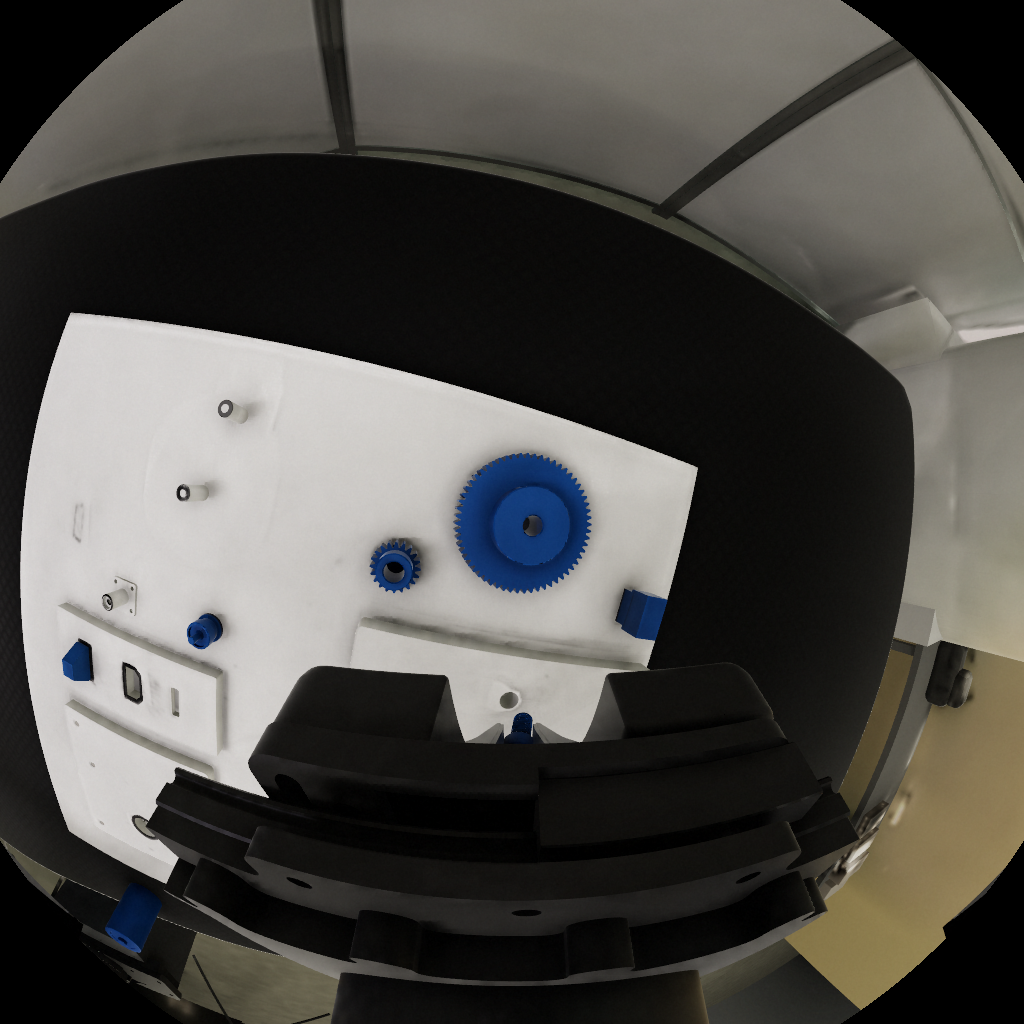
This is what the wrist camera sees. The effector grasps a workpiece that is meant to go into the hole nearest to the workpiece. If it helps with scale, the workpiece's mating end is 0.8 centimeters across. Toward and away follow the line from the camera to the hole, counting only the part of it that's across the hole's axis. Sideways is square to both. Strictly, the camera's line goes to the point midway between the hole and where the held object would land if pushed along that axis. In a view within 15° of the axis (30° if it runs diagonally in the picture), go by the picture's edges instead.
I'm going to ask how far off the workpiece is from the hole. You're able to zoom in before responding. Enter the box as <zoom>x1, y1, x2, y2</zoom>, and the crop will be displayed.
<zoom>480, 670, 580, 770</zoom>
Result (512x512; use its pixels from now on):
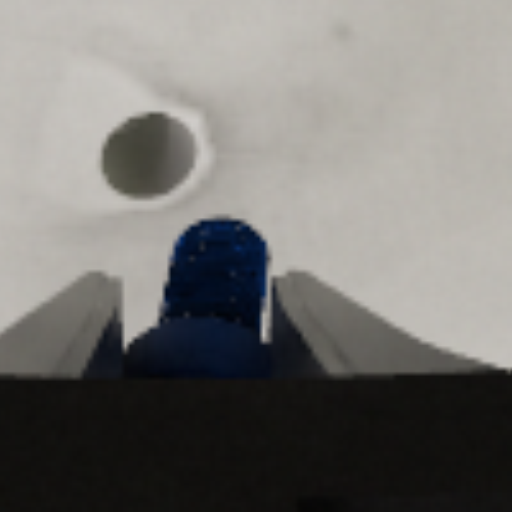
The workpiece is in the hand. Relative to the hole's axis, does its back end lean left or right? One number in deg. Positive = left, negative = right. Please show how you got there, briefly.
Leading end at (221, 254)
10 mm back along its center line: (211, 314)
If it were straight, that would be at (252, 314)
The difference has a component of 36.8 px left
At about 12.57 px/mm, that's 36.8 / 12.57 = 2.9 mm
Its back end leans asin(2.9 / 10) = 17° that way, so its leading end points right
Final answer: 17
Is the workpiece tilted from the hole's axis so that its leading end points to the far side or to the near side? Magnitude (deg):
8° to the far side
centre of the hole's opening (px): (149, 156)
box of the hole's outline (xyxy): [101, 114, 196, 198]
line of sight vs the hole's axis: 31°
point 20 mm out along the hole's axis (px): (202, 264)
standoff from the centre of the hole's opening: 18.9 mm
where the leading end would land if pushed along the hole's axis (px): (169, 154)
